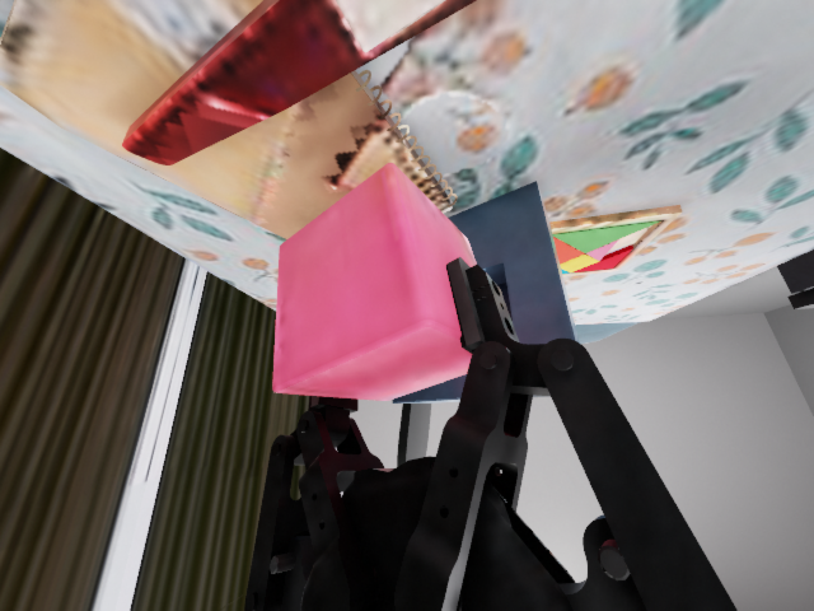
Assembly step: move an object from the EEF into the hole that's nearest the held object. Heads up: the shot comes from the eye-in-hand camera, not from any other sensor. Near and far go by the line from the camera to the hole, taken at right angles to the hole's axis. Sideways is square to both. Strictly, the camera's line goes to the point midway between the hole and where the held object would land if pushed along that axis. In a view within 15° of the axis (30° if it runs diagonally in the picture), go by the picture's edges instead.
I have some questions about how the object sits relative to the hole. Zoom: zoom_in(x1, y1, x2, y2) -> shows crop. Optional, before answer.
zoom_in(240, 90, 650, 500)
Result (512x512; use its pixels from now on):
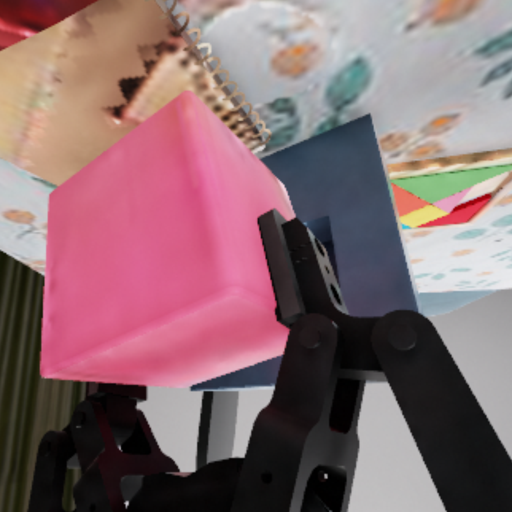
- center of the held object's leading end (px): [234, 286]
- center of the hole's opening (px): [278, 283]
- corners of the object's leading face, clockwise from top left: [163, 253], [284, 185], [341, 335], [183, 389]
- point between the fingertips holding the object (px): [190, 271]
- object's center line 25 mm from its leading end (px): [202, 269]
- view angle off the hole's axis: 27 degrees
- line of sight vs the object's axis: 35 degrees
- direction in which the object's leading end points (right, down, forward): [0.56, 0.31, 0.77]
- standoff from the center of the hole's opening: 70.6 mm
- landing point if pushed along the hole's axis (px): [292, 313]
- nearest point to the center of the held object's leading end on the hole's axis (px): [219, 248]
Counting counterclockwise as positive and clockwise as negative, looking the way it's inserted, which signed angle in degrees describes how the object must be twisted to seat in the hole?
-12°
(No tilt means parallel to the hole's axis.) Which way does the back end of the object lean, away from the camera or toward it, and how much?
Away from the camera, 2 degrees.
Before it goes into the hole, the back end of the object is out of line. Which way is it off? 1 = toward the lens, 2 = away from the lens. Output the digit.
2
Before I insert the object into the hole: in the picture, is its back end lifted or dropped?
Lifted
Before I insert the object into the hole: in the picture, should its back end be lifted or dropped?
Dropped
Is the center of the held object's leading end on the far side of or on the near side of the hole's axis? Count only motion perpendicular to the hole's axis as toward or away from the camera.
near side
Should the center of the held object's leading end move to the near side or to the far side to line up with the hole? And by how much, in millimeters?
17.9 mm to the far side
